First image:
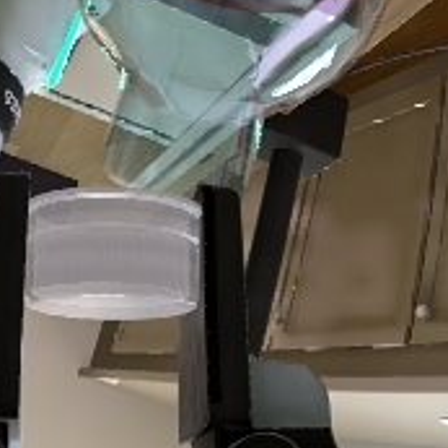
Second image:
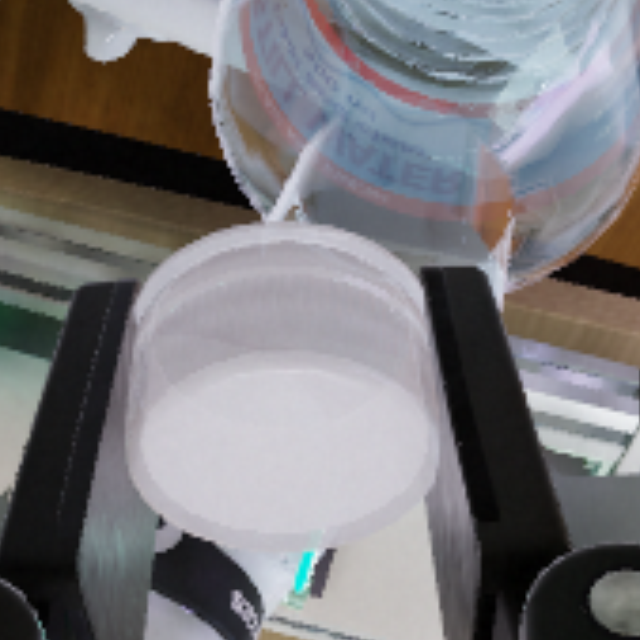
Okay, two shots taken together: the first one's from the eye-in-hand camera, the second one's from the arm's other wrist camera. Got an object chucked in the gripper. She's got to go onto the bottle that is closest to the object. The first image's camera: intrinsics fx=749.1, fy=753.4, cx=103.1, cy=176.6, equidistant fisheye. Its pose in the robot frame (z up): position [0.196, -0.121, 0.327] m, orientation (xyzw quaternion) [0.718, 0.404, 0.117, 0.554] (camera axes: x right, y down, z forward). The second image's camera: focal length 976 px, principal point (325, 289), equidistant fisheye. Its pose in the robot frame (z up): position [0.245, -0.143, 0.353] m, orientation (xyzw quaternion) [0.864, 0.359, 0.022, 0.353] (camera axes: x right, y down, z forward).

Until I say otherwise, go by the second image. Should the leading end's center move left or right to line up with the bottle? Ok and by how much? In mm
7.1 mm right

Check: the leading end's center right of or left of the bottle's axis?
Left

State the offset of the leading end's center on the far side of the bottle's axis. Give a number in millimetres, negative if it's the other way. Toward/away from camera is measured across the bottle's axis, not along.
2.6

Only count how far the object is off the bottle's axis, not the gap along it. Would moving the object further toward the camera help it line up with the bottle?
Yes

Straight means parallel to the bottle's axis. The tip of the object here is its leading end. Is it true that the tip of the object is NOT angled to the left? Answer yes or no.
no
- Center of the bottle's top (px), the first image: (172, 178)
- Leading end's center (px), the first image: (112, 213)
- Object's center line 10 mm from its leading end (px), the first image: (111, 277)
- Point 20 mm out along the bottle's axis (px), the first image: (139, 298)
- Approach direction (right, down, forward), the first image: [0.28, -0.89, 0.36]
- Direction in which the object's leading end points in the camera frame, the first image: [0.02, -0.95, 0.31]
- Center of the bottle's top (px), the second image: (377, 290)
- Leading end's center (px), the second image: (282, 342)
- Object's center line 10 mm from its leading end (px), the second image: (284, 425)
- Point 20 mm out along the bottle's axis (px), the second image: (334, 443)
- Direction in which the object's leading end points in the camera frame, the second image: [-0.05, -0.66, 0.75]
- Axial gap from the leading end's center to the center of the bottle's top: 8.2 mm
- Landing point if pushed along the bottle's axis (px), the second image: (302, 286)
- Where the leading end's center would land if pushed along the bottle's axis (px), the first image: (126, 166)

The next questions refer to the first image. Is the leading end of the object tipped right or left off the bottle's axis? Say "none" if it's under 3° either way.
Left

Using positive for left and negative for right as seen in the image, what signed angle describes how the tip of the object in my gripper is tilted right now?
15°
